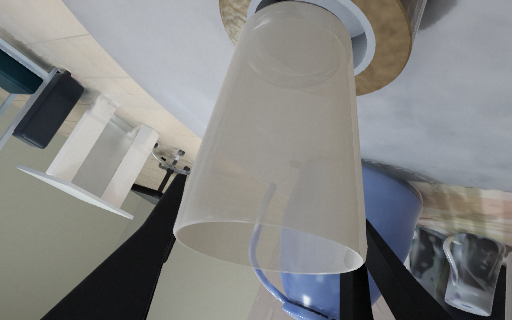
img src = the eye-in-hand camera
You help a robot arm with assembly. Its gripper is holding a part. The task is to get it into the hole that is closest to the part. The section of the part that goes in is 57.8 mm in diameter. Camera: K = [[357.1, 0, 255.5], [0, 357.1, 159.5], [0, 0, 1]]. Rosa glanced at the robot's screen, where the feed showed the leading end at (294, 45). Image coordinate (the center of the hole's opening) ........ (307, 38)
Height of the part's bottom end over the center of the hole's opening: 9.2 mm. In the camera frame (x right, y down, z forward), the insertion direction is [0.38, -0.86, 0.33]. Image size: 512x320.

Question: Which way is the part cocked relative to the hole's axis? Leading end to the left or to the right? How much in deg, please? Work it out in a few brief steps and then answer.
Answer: Leading end at (294, 45)
50 mm back along its center line: (283, 132)
If it were straight, that would be at (256, 131)
The difference has a component of 24.6 px to the right
At about 2.32 px/mm, that's 24.6 / 2.32 = 10.6 mm
Its rear end leans asin(10.6 / 50) = 12° that way, so its leading end points to the left
So: Left, 12 degrees

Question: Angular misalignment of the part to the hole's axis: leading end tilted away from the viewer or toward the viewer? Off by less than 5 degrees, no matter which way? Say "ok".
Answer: Away

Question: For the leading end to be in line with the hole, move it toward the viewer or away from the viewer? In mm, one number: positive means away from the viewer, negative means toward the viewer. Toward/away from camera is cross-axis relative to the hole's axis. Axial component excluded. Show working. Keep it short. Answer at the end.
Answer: Leading end at (294, 45), hole at (307, 38)
Gap along the axis ≈ 9.2 mm
Pushed straight in, it lands at (301, 31)
Its miss has a component of 4.0 px toward the viewer
Scale that way ≈ 1.38 px/mm
Offset = 4.0 / 1.38 = 2.9 mm
So: +2.9
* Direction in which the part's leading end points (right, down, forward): [0.15, -0.88, 0.45]
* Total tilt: 15 degrees
